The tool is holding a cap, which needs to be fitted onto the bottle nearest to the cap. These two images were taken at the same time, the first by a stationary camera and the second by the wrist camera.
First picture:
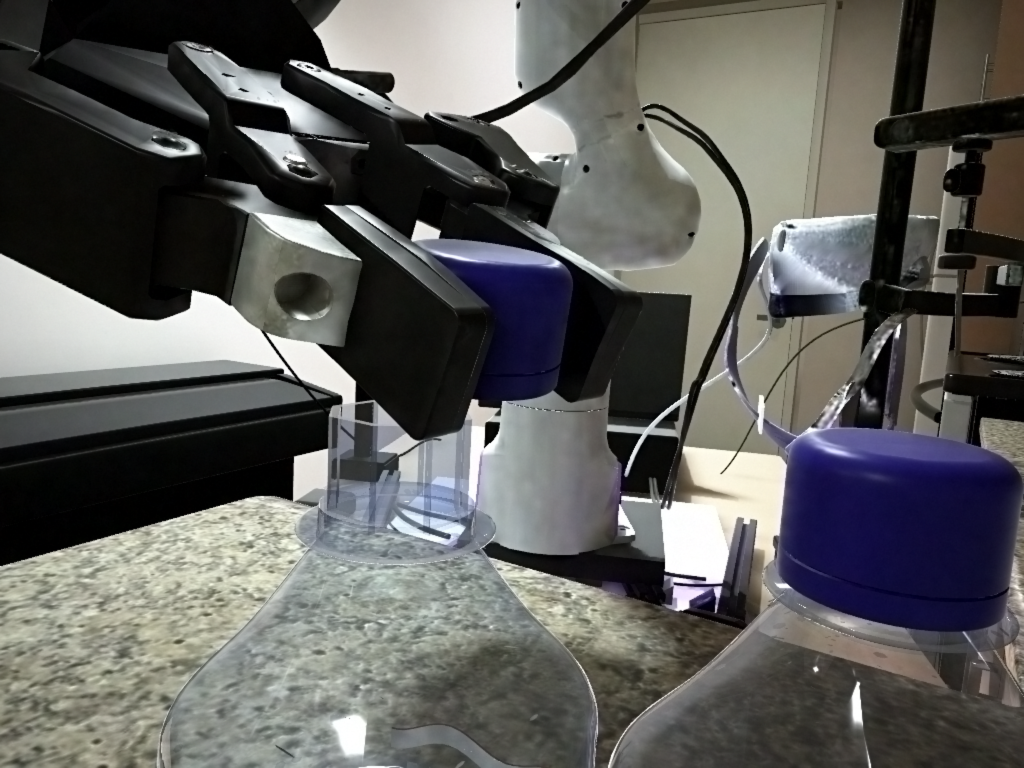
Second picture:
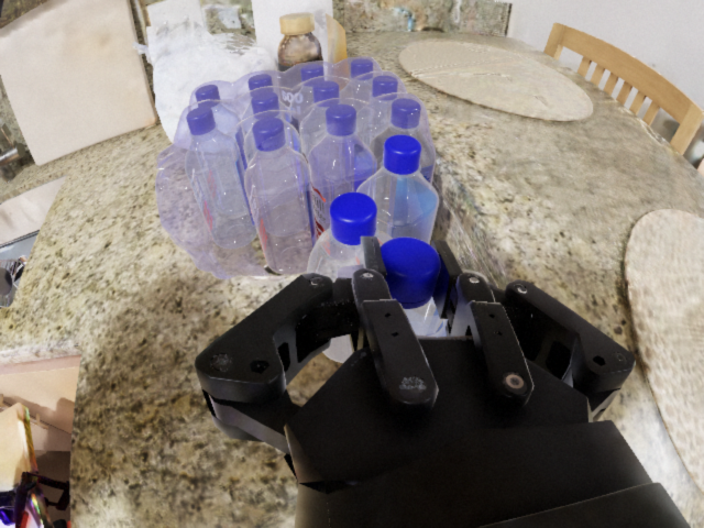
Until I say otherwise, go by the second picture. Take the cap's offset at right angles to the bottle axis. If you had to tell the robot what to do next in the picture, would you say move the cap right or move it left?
I'd say move it right.
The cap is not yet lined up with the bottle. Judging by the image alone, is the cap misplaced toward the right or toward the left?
Toward the left
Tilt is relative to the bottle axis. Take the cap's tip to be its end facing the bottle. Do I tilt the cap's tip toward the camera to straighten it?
No.
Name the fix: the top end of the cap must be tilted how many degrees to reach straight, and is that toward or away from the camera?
10 degrees toward the camera
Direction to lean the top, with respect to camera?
Toward the camera.
